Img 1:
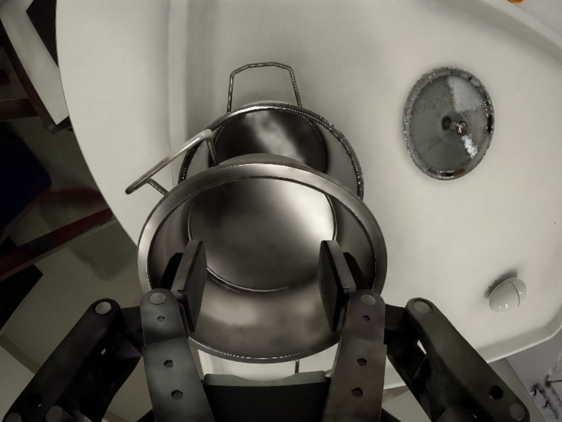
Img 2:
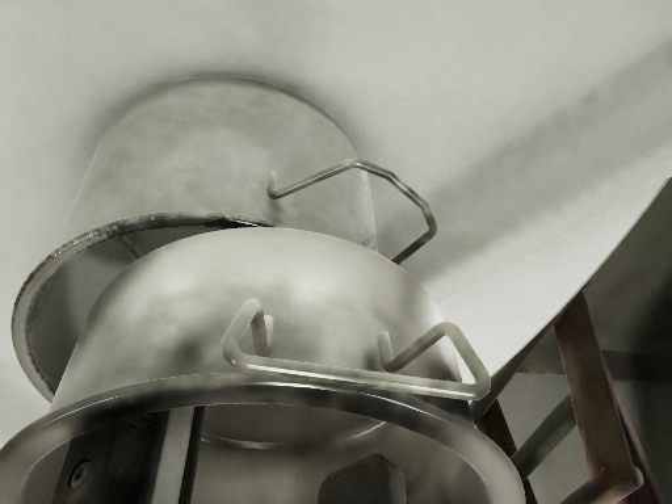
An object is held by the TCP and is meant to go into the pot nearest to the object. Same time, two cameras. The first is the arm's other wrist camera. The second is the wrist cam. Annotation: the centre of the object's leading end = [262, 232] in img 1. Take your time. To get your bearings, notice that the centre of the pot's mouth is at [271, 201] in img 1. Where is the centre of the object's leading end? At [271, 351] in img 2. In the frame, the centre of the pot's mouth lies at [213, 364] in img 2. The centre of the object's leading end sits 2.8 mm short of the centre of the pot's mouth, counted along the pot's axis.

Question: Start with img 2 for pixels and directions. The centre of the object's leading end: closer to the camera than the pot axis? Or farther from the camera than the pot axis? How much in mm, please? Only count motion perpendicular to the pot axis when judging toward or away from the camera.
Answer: closer, 10.1 mm
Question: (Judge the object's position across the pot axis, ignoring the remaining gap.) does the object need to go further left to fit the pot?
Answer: yes
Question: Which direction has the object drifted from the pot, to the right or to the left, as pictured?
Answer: It has drifted to the right.
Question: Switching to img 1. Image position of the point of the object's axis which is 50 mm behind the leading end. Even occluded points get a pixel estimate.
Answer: [261, 298]
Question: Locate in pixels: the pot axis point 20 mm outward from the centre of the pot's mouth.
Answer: [272, 219]
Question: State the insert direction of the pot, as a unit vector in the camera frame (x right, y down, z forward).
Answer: [-0.06, -0.44, 0.90]
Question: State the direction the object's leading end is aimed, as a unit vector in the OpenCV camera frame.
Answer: [-0.05, -0.43, 0.90]
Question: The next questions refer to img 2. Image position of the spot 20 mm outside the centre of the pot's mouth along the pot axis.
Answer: [203, 433]
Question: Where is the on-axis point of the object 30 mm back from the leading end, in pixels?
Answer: [264, 465]
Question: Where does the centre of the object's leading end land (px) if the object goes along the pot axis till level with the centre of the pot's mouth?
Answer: [271, 342]
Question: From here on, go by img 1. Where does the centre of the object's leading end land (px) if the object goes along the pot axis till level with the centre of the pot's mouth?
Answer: [262, 230]
